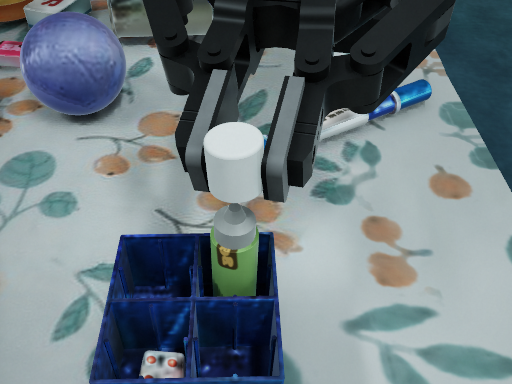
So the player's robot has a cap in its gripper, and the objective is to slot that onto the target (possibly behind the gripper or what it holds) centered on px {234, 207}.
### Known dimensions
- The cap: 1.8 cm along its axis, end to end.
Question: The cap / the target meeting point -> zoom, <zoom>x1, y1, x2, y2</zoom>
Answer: <zoom>170, 90, 330, 250</zoom>
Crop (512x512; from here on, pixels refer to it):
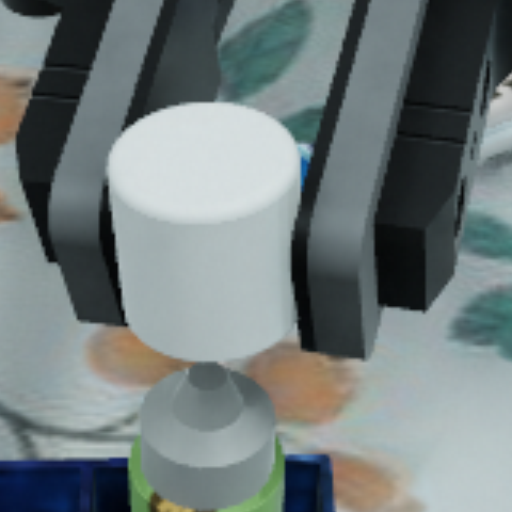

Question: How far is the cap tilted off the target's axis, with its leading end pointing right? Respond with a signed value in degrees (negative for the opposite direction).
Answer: 4

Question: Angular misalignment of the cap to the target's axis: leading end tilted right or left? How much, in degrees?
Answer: right, 4°
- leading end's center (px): (213, 302)
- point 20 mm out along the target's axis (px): (208, 237)
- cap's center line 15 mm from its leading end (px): (204, 181)
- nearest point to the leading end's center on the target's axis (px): (208, 266)
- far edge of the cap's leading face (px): (214, 245)
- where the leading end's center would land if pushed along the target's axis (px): (212, 411)
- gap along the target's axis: 16 mm

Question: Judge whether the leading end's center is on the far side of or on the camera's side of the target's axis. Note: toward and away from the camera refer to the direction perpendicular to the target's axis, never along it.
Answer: camera's side

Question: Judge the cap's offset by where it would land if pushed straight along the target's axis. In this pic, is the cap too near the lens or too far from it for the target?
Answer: Too near
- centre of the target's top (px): (207, 375)
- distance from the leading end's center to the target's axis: 5 mm
